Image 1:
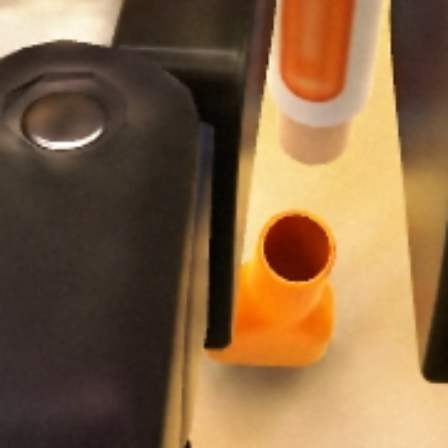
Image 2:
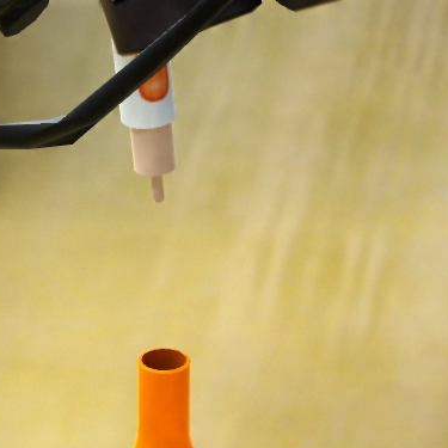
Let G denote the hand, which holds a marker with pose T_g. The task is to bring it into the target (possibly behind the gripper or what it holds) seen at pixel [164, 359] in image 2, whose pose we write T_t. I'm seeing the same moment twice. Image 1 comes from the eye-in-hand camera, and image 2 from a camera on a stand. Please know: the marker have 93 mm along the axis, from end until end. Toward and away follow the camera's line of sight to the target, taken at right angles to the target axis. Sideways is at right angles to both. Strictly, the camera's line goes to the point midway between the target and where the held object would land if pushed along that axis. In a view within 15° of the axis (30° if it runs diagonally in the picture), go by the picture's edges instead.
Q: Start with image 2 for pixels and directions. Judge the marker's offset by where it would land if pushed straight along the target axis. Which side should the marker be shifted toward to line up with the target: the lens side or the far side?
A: the far side

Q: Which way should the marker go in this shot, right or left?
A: It should go right.

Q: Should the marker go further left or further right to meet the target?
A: right

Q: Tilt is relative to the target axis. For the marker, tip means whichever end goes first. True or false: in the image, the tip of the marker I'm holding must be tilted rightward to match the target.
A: False

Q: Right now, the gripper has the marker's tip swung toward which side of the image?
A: Right

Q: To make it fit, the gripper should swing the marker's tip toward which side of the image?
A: Left
